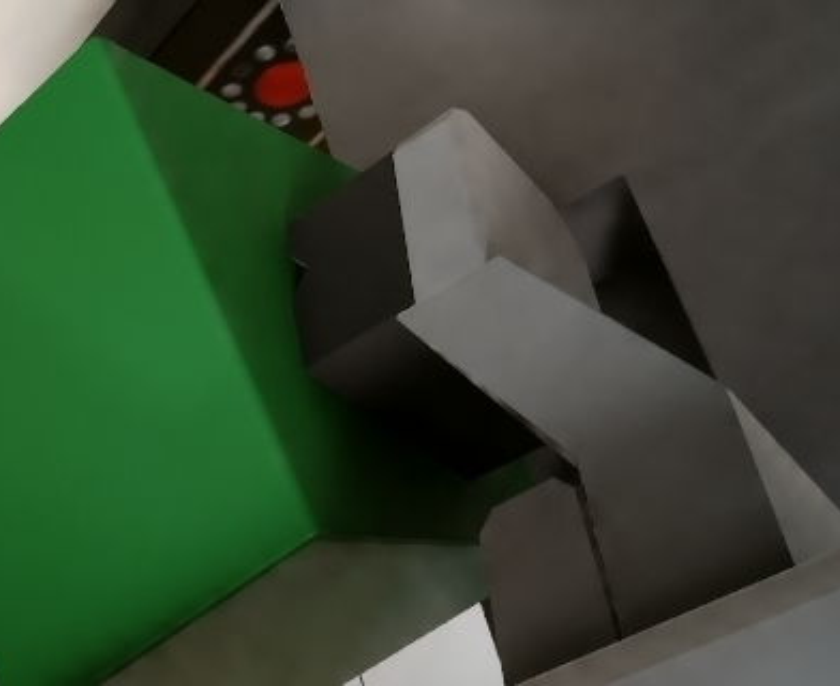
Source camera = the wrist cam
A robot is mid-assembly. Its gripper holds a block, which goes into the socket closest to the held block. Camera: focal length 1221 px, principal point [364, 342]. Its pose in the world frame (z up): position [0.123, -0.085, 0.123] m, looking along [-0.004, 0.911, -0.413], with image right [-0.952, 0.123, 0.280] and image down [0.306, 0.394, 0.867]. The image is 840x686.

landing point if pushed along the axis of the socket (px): [506, 469]
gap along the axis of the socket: 29.8 mm
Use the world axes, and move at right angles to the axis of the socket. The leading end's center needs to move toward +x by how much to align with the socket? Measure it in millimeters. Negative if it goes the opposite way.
-10.1
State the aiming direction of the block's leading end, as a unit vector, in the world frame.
[-0.45, 0.89, -0.06]
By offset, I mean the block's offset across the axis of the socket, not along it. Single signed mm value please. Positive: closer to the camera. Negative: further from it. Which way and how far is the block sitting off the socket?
-5.2
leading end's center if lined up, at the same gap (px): [439, 325]
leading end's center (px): [353, 428]
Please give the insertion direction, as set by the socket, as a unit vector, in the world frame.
[-0.47, 0.88, 0.00]
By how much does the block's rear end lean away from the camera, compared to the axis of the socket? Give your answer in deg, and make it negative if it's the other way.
-3
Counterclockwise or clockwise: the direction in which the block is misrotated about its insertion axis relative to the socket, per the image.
counterclockwise
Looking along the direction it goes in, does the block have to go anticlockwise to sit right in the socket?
No
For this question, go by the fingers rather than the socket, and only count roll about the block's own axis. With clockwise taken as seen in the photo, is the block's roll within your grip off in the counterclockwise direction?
Yes
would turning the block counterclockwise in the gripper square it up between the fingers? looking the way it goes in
no
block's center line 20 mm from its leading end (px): [213, 402]
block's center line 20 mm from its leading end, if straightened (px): [206, 389]
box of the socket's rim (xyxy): [424, 173, 772, 605]
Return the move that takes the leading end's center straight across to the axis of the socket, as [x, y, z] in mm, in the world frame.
[-10.1, -5.3, -4.7]
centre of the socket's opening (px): [580, 385]
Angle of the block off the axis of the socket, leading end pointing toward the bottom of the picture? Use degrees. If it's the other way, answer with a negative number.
-2
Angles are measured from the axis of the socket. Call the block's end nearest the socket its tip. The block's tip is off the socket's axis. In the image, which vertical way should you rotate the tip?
Down
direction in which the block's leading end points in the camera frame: [0.52, 0.16, 0.84]
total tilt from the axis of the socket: 4°
